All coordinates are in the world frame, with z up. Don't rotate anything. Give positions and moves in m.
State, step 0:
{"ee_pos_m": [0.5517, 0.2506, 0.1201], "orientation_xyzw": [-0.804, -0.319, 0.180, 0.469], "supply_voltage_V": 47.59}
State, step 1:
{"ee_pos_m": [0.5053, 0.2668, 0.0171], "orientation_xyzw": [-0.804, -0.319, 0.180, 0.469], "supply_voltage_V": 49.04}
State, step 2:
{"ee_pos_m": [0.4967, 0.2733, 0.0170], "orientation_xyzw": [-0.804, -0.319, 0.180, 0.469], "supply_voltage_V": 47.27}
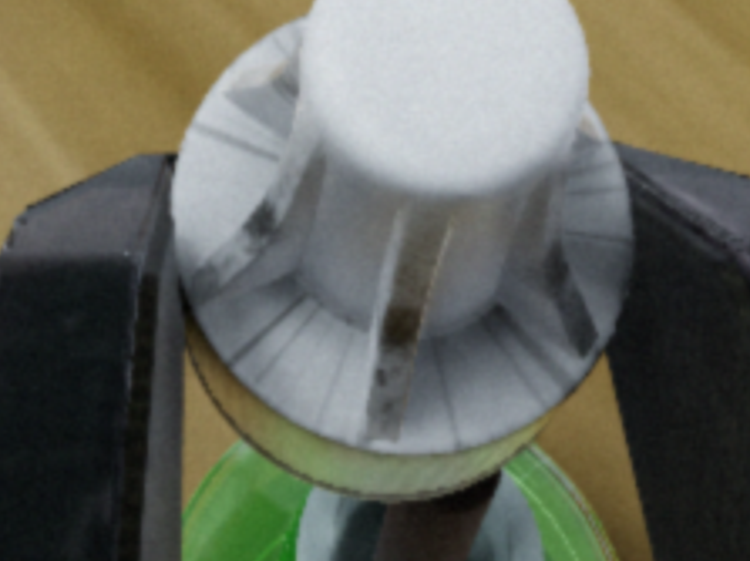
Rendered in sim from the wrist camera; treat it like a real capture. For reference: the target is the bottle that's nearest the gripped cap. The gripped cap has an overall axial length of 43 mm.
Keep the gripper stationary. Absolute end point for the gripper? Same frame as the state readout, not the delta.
[0.4967, 0.2733, 0.0170]
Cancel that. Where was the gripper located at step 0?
[0.5517, 0.2506, 0.1201]
